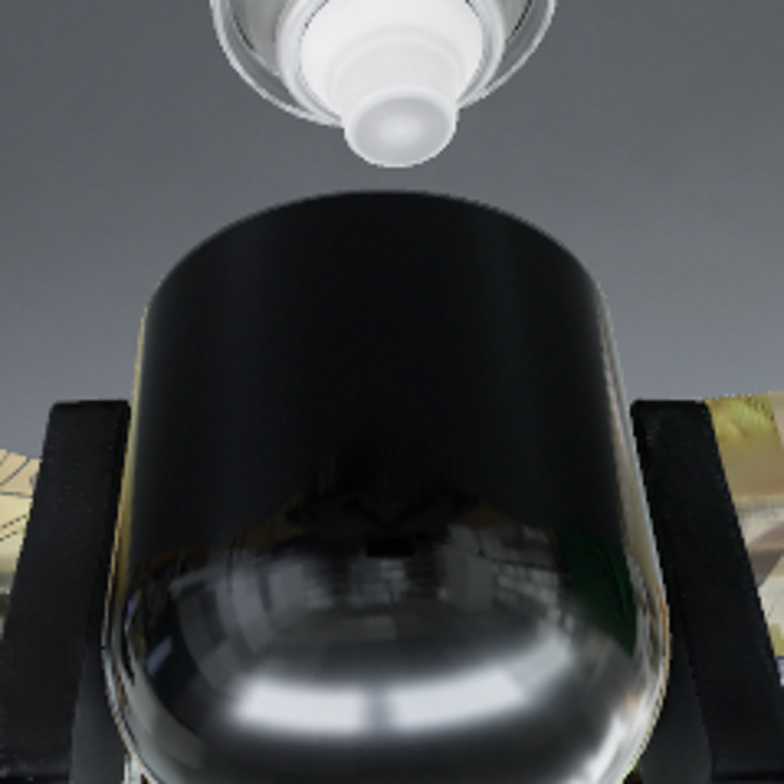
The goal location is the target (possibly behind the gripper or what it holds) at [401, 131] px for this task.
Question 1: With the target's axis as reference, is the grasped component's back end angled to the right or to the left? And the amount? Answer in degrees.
Left, 3°

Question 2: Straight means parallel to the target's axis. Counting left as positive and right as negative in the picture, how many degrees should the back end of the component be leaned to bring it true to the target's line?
-3°

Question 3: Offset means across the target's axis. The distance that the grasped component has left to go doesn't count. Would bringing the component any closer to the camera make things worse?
Yes

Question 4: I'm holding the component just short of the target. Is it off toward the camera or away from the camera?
It's off toward the camera.

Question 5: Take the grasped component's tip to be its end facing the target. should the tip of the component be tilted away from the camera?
no

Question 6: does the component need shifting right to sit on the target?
yes

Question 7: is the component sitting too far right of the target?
no

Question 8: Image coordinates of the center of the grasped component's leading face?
(375, 362)

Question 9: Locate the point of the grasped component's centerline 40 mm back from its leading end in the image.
(386, 704)

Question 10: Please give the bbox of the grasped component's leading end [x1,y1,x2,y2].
[140, 187, 611, 487]

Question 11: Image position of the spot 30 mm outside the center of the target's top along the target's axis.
(424, 317)

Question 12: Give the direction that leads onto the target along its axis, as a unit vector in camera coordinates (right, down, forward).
[-0.07, -0.86, 0.50]

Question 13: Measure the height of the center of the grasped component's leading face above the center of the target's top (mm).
38.0 mm

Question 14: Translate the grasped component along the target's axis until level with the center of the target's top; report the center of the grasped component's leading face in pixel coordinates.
(351, 116)

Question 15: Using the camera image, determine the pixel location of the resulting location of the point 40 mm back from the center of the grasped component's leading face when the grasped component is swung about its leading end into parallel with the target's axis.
(409, 719)
